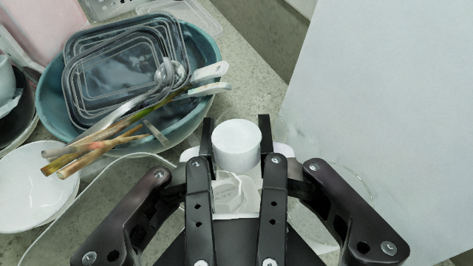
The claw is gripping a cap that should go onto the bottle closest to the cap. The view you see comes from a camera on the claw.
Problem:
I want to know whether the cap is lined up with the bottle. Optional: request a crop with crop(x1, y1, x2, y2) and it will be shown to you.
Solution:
crop(190, 120, 310, 240)
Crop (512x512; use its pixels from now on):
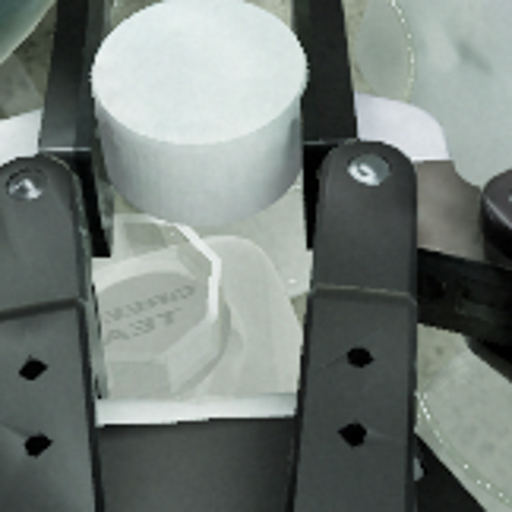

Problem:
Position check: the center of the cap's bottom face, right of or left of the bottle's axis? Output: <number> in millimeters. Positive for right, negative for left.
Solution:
12.5

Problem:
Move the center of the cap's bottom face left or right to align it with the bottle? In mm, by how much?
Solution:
left, 12.5 mm

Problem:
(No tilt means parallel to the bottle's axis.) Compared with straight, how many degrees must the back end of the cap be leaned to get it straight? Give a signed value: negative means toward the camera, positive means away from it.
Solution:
-12°

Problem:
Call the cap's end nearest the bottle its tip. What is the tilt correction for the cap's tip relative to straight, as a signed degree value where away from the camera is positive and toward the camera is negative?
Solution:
+12°

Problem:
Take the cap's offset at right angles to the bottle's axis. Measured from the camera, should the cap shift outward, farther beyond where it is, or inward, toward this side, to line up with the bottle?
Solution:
Inward

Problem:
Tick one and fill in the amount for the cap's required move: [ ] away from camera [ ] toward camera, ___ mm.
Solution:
Toward camera, 15.5 mm

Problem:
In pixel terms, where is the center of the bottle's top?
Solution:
(140, 285)

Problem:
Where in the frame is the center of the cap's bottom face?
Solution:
(204, 145)

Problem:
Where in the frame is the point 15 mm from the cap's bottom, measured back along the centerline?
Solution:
(199, 74)

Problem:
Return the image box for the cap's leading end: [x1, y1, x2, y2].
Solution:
[102, 73, 307, 226]

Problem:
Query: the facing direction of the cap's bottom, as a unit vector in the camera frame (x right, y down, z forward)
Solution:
[0.05, 0.72, 0.69]

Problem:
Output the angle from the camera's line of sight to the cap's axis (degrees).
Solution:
42°

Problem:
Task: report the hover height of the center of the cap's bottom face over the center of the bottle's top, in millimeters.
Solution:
11.2 mm

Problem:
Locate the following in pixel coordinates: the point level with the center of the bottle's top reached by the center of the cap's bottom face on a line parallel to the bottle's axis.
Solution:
(207, 181)

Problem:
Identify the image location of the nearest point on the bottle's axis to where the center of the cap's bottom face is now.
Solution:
(132, 252)

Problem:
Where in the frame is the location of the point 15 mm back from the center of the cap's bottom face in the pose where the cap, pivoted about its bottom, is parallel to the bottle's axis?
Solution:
(199, 91)

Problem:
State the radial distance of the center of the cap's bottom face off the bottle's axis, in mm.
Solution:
19.9 mm
